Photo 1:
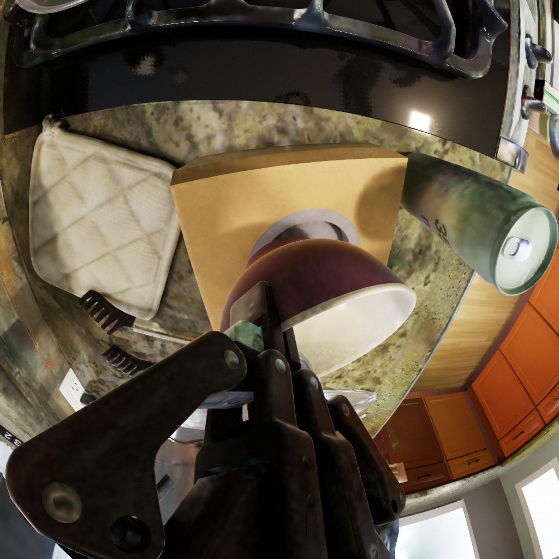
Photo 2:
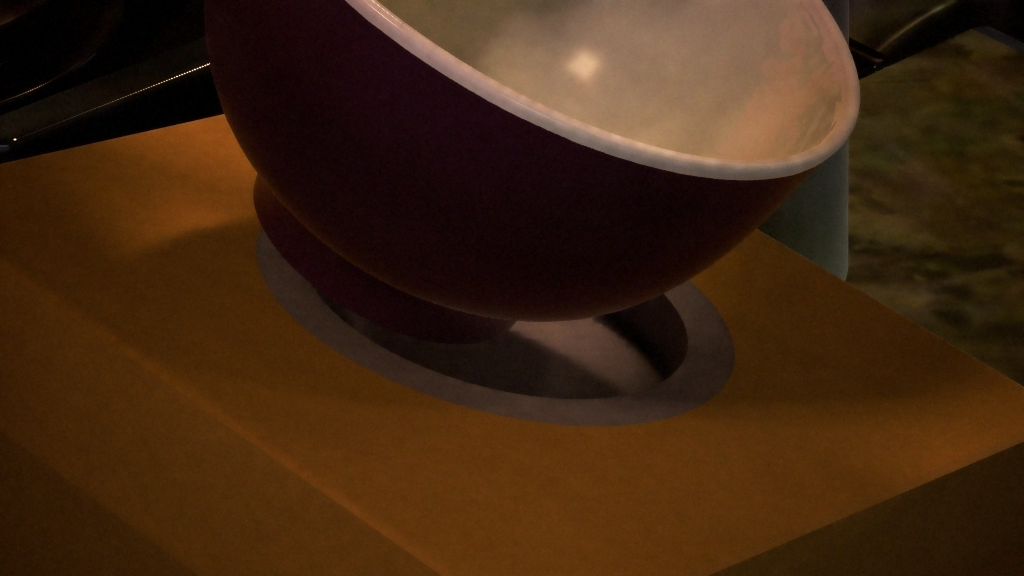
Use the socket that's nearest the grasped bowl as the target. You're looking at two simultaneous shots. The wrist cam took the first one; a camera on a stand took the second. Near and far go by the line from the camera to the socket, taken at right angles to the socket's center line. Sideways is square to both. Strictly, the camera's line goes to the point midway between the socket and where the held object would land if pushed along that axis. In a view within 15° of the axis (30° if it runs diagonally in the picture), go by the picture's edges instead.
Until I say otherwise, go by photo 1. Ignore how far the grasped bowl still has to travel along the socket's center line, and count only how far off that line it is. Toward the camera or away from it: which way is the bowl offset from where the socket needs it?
Toward
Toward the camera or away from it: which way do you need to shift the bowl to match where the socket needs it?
Away
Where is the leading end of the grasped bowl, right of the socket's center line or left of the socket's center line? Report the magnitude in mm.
14.6 mm left
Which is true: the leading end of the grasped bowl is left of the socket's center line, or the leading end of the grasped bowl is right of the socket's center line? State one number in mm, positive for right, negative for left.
-14.6
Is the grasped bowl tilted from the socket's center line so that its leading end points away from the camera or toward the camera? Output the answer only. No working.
Toward
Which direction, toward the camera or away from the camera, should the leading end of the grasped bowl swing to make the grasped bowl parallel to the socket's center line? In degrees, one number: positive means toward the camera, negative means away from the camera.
-14
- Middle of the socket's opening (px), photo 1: (307, 263)
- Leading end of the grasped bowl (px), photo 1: (283, 264)
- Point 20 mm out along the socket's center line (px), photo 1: (317, 281)
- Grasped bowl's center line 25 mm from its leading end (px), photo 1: (297, 295)
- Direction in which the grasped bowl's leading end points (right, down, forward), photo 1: [-0.35, -0.76, 0.54]
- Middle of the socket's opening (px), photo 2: (497, 296)
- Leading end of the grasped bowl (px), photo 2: (388, 244)
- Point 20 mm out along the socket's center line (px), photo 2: (525, 196)
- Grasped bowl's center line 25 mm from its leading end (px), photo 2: (452, 133)
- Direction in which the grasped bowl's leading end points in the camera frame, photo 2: [-0.45, 0.75, 0.49]
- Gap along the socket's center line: 8.9 mm
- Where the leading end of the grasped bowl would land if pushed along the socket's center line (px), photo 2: (377, 289)
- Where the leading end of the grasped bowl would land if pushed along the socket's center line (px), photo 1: (279, 257)
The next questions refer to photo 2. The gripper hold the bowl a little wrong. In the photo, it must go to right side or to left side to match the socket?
Right side
